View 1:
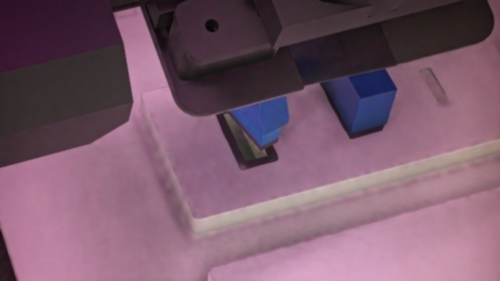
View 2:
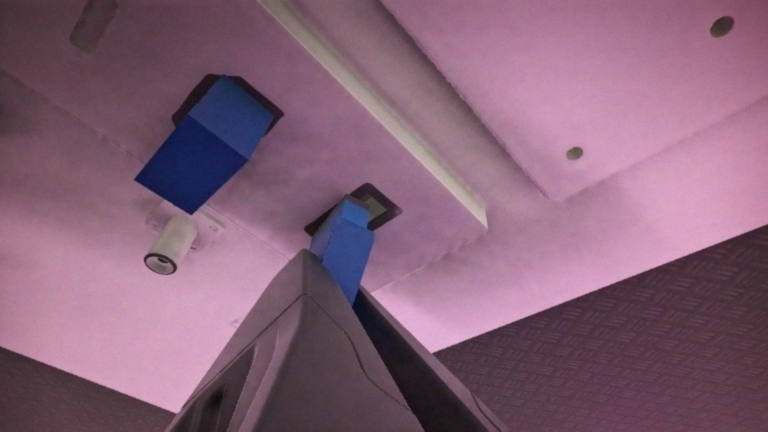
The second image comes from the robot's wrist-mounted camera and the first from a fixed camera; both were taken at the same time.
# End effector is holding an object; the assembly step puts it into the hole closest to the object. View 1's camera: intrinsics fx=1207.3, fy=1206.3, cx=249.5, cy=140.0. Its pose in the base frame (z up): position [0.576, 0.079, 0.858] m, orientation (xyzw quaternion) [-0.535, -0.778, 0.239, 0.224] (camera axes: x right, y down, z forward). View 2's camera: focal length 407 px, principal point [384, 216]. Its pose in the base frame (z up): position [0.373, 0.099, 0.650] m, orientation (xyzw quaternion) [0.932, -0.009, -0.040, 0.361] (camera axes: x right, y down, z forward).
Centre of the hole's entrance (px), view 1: [245, 133]
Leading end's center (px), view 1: [251, 125]
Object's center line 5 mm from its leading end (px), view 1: [252, 115]
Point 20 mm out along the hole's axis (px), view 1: [251, 90]
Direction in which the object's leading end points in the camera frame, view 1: [-0.09, 0.61, 0.79]
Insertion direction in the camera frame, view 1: [-0.09, 0.61, 0.79]
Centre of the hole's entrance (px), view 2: [350, 221]
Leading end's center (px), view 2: [339, 222]
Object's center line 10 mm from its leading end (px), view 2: [333, 252]
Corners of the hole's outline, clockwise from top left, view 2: [314, 230], [367, 192], [389, 211], [335, 245]
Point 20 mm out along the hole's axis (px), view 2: [339, 284]
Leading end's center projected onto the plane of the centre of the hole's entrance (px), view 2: [340, 218]
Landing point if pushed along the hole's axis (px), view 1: [251, 128]
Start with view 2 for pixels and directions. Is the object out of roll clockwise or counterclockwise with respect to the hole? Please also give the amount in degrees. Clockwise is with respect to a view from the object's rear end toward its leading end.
14.5° counterclockwise
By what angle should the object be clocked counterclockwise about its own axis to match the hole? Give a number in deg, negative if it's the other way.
-14.5
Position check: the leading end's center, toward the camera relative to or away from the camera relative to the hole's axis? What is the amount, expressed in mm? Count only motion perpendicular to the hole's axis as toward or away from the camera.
0 mm
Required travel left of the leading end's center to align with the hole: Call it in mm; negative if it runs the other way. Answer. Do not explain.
-3
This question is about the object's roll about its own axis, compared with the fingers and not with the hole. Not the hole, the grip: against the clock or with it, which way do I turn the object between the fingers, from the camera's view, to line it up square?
with
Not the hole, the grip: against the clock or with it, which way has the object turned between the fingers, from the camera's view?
against
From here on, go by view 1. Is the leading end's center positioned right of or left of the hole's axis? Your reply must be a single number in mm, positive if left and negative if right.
-1
